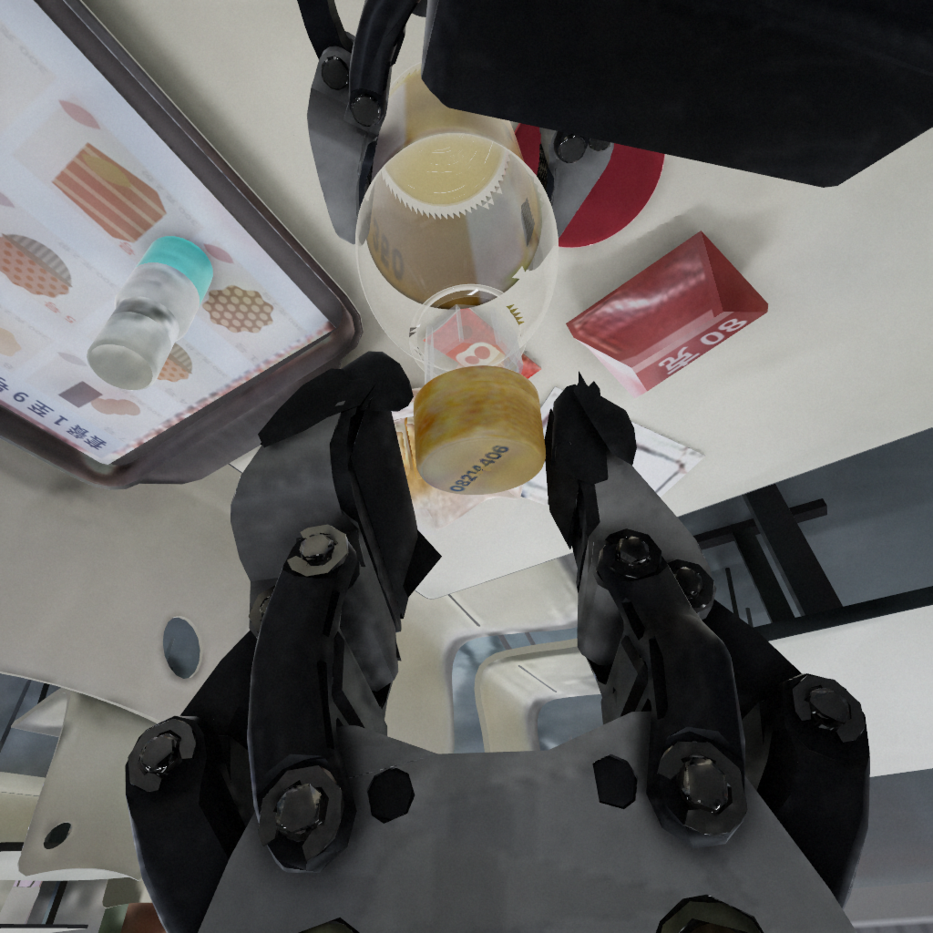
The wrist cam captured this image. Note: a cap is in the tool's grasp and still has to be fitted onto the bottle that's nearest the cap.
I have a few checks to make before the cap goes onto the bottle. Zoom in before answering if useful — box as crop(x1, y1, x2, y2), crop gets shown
crop(370, 320, 560, 510)
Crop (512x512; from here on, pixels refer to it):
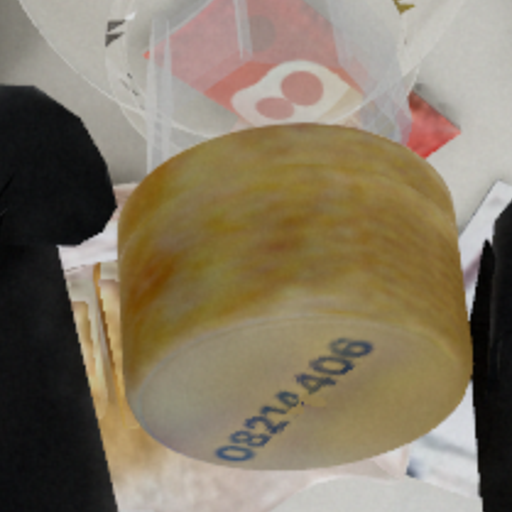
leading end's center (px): [285, 228]
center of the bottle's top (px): [279, 156]
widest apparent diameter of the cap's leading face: 338 px
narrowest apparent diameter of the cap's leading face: 196 px
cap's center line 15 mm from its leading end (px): [298, 378]
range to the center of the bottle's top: 13.1 cm
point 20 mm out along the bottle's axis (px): [298, 316]
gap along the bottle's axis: 6 mm
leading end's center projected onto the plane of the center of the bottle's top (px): [280, 184]
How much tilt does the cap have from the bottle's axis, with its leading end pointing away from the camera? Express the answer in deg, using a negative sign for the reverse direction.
-13
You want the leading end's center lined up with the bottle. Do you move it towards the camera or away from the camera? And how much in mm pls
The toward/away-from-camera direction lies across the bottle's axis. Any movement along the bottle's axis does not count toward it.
towards, 3 mm
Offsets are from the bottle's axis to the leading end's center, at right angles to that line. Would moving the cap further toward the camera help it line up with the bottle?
Yes
